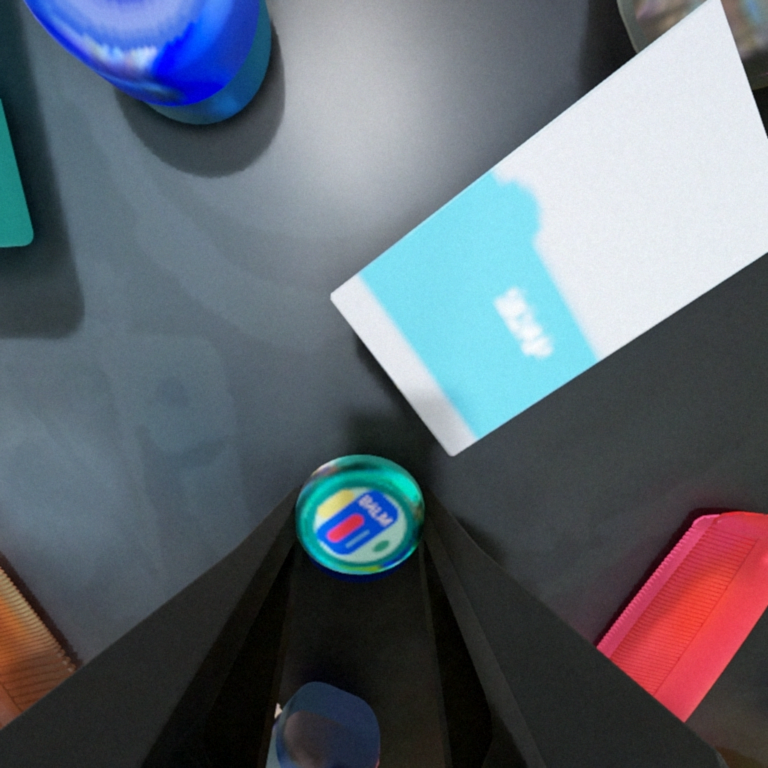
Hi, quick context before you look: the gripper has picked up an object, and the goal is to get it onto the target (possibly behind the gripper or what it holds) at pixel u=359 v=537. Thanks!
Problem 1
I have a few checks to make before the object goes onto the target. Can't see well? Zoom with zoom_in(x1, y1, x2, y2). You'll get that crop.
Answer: zoom_in(210, 380, 540, 710)
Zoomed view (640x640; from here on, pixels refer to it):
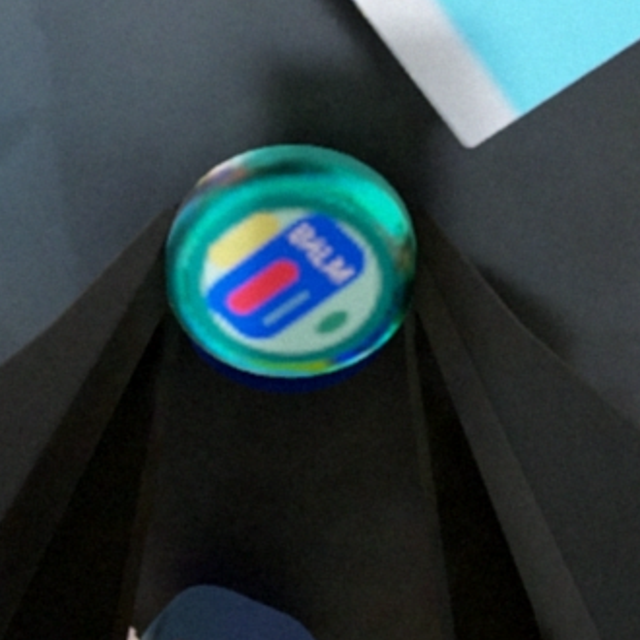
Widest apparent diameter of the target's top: 219 px
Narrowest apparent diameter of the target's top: 181 px
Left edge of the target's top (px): (178, 302)

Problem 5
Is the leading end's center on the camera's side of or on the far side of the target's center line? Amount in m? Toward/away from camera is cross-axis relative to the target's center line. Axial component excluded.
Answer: 0.0126 m to the camera's side
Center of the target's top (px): (289, 306)
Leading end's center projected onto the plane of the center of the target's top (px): (293, 237)
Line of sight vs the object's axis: 39°

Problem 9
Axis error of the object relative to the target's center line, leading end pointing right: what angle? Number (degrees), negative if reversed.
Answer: -1

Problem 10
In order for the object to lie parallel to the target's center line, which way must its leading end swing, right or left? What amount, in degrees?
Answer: 1° right
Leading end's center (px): (292, 252)
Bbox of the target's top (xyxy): [179, 210, 398, 393]
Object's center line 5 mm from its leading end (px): (292, 275)
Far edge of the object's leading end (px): (287, 348)
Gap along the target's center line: 0.0036 m
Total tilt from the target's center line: 2°
